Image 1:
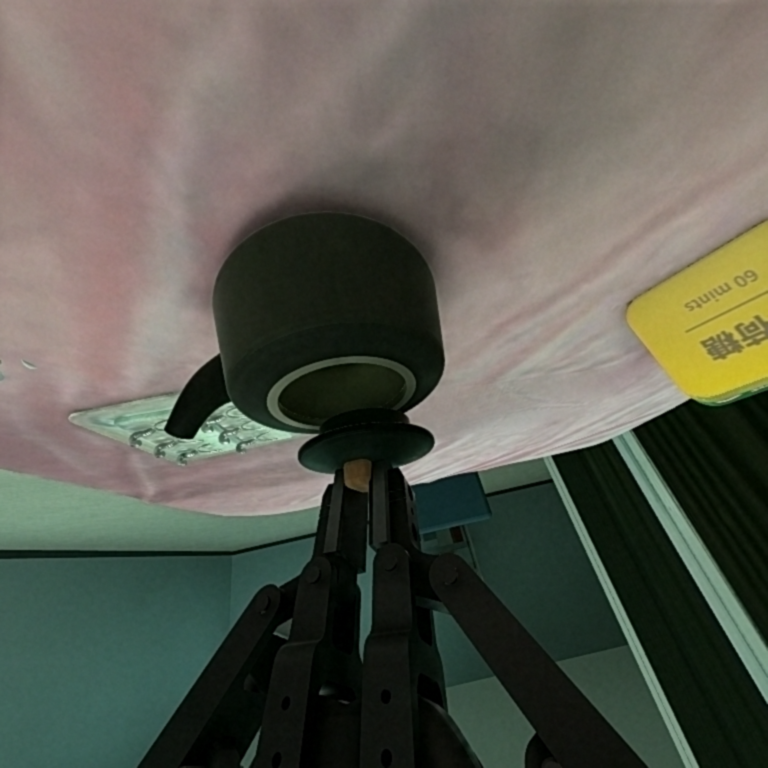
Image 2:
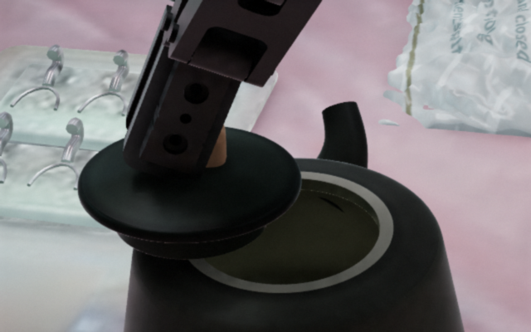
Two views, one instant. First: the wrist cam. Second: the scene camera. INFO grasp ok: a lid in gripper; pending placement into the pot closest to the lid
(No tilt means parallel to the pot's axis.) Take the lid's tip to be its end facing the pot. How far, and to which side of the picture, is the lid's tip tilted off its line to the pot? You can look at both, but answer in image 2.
1.8° to the left
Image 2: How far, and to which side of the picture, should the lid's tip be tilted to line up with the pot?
1.8° to the right
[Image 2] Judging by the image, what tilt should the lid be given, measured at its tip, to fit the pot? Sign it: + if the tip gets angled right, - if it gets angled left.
1.8°
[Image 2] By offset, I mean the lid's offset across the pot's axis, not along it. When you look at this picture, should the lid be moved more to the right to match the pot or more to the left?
right
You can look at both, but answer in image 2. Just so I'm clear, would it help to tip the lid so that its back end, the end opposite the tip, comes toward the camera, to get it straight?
Yes
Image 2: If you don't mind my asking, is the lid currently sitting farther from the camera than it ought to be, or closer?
farther
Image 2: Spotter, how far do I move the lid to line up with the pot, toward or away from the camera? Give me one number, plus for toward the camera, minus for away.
+3.5 mm
